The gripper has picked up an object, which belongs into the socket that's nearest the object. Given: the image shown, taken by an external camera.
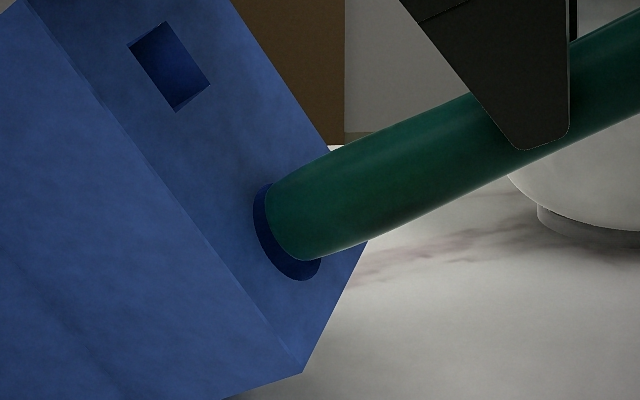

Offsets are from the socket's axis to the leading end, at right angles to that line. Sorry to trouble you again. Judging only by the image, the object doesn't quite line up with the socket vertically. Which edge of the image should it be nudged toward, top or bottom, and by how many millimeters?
Bottom, 1.9 mm
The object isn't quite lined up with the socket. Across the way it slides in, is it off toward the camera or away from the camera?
toward
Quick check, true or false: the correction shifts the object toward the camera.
False
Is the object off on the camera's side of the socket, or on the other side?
the camera's side
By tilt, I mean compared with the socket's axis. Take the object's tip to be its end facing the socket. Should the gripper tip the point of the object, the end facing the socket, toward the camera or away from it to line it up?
Away from it
